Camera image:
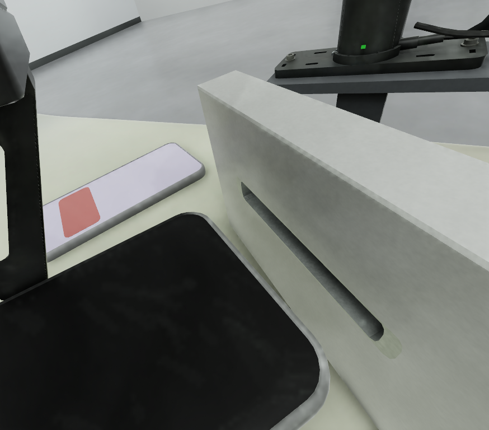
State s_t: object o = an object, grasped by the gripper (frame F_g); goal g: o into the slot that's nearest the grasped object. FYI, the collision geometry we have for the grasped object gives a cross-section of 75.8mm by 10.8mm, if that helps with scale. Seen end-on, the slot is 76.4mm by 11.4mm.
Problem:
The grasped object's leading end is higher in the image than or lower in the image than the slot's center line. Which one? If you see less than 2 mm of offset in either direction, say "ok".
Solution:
lower

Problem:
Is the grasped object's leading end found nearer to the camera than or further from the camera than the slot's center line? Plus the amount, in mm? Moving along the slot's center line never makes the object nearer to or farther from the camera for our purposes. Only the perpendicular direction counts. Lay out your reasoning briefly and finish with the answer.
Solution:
Leading end at (252, 270), slot at (290, 241)
Gap along the axis ≈ 19.6 mm
Pushed straight in, it lands at (301, 244)
Its miss has a component of 7.6 px nearer to the camera
Scale that way ≈ 1.1 px/mm
Offset = 7.6 / 1.1 = 6.9 mm
Final answer: nearer, 6.9 mm

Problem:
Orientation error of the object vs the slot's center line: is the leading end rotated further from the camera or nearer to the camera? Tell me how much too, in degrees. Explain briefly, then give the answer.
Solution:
If it were straight, the object would be seen about 79° from end-on
It's seen about 73° from end-on
Its tail end leans 79 - 73 = 6° nearer to the camera, so its leading end points further from the camera
Final answer: further, 6°

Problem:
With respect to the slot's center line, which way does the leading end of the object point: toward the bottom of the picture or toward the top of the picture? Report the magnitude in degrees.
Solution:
up, 4°
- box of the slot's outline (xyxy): [241, 182, 383, 340]
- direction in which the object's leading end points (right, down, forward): [0.87, -0.44, 0.24]
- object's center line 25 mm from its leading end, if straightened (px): (184, 304)
